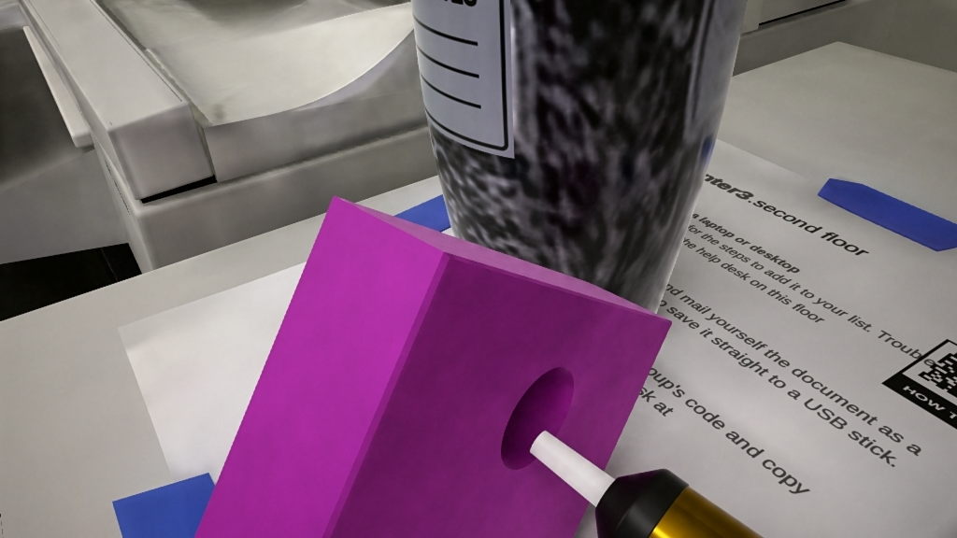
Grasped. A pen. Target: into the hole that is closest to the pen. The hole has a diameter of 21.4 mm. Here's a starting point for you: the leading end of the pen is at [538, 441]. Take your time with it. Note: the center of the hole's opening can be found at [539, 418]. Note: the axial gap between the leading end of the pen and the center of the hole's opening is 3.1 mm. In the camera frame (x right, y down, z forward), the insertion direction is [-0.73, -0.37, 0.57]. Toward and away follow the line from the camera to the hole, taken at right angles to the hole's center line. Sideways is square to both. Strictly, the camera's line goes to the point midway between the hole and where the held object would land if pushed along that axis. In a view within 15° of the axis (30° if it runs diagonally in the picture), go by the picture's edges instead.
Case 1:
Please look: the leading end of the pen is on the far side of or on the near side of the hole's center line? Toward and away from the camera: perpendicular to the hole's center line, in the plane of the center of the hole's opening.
near side
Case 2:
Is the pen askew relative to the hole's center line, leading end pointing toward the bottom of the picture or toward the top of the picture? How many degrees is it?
up, 4°
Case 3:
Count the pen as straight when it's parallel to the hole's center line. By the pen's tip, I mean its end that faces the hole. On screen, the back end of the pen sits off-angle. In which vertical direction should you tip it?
Up
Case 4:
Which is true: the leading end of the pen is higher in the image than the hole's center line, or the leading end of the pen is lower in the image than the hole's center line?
lower
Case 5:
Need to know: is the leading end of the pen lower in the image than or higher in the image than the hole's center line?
lower
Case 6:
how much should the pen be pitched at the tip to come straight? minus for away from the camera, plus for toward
-9°
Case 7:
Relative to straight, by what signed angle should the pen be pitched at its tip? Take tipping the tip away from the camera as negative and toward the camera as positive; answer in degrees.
-9°
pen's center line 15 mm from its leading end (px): [607, 494]
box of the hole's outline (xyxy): [501, 366, 573, 470]
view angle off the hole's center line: 65°
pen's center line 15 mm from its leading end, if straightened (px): [607, 487]
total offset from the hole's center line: 4.0 mm
